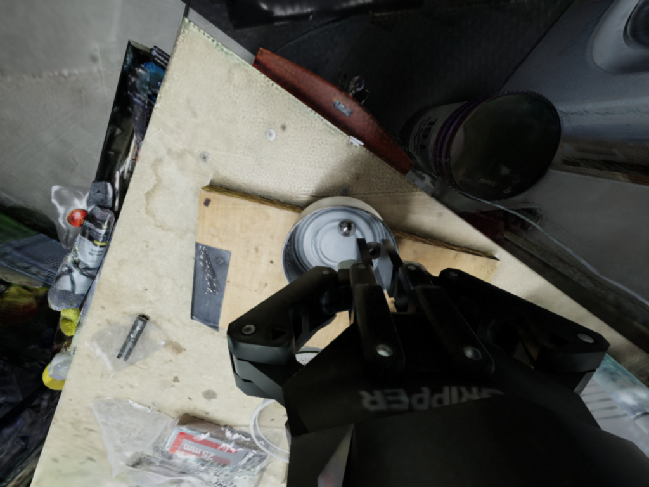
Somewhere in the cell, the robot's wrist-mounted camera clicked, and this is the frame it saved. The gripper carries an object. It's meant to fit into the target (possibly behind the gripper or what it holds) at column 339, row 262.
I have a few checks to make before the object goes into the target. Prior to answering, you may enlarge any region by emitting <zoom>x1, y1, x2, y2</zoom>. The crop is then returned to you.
<zoom>220, 80, 540, 400</zoom>
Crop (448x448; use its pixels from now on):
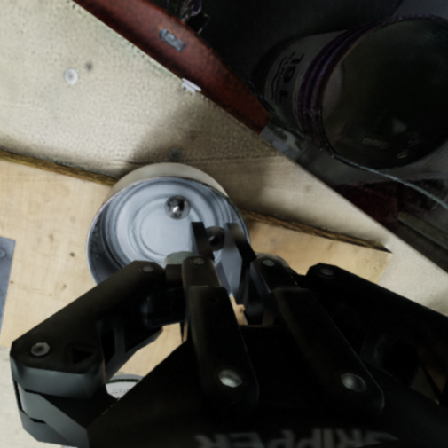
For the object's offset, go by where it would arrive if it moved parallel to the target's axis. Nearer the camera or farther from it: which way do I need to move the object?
Farther from it.
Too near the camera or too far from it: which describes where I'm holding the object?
Too near the camera.
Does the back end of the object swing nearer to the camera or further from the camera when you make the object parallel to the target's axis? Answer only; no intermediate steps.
Nearer
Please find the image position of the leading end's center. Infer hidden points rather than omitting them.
[212, 237]
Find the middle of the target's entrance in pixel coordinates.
[167, 256]
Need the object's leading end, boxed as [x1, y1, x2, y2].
[197, 225, 227, 249]
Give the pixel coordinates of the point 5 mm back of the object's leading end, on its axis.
[214, 244]
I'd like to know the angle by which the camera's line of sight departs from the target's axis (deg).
29°
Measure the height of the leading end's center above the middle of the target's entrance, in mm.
6 mm
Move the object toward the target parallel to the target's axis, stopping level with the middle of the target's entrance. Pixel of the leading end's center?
[211, 232]
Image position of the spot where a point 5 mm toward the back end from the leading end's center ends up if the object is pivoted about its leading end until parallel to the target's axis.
[214, 242]
